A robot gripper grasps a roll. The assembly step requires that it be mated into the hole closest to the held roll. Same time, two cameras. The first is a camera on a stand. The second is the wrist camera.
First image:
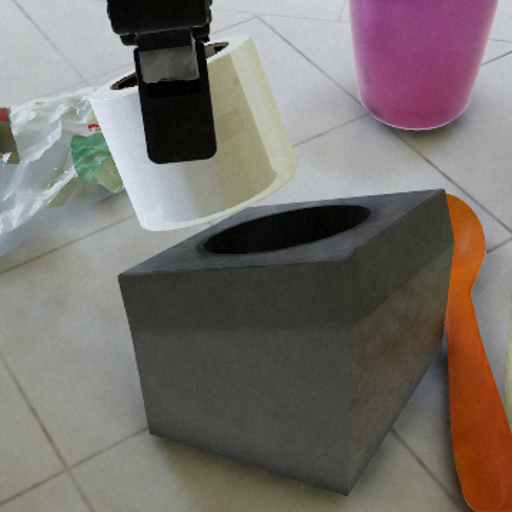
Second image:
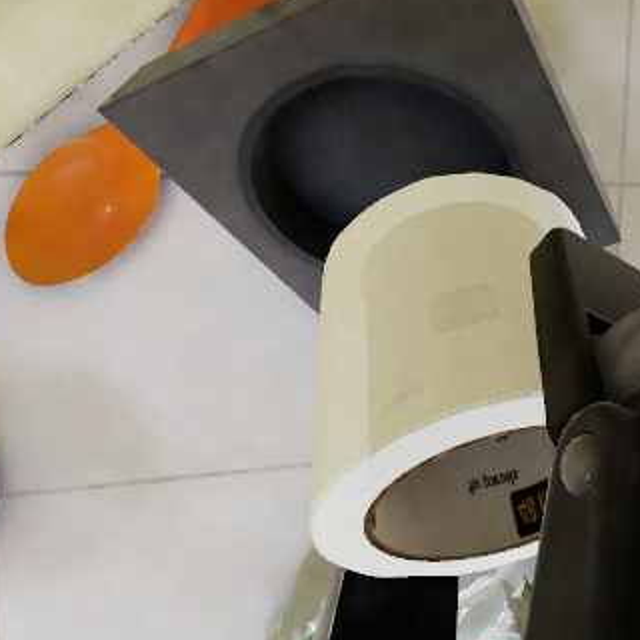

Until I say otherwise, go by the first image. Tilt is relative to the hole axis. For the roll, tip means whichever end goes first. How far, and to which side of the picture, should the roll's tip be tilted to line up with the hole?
8.3° to the left
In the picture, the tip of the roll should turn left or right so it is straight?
left
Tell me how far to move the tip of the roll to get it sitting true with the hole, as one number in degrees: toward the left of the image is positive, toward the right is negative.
8.3°
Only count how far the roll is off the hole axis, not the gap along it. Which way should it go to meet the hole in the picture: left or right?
Right
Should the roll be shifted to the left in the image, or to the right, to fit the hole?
It should be shifted to the right.
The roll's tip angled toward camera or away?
away
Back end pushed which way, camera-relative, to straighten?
Away from the camera.
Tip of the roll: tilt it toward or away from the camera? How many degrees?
Toward, 5.6°
